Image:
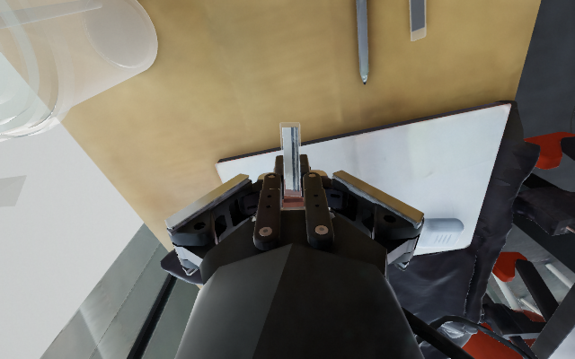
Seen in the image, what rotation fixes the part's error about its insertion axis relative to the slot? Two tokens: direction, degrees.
anticlockwise 12.5

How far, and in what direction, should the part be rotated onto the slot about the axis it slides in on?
12.5 degrees counterclockwise

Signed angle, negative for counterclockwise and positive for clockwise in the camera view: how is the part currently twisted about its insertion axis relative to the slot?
12.5°

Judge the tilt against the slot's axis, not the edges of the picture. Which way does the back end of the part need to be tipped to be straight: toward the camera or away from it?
The back end needs to be tipped toward the camera.

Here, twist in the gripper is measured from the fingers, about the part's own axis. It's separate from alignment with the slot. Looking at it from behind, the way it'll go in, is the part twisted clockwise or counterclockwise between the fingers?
clockwise

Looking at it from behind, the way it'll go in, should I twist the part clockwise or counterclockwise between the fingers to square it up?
counterclockwise
